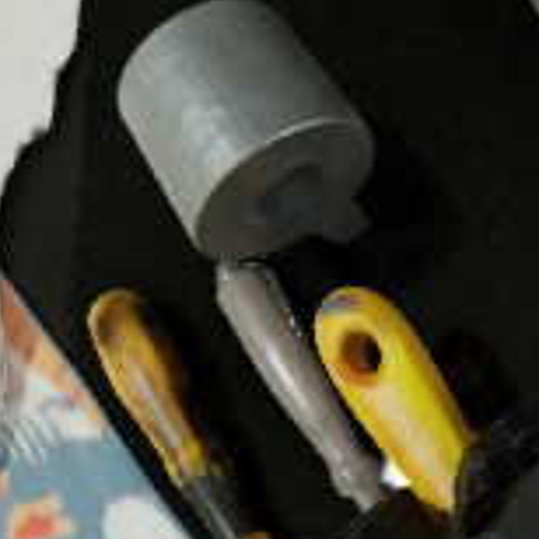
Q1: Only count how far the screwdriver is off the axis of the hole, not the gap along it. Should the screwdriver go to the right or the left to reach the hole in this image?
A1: The right

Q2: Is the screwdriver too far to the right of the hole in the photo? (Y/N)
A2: N

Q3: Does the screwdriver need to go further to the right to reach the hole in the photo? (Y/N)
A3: Y
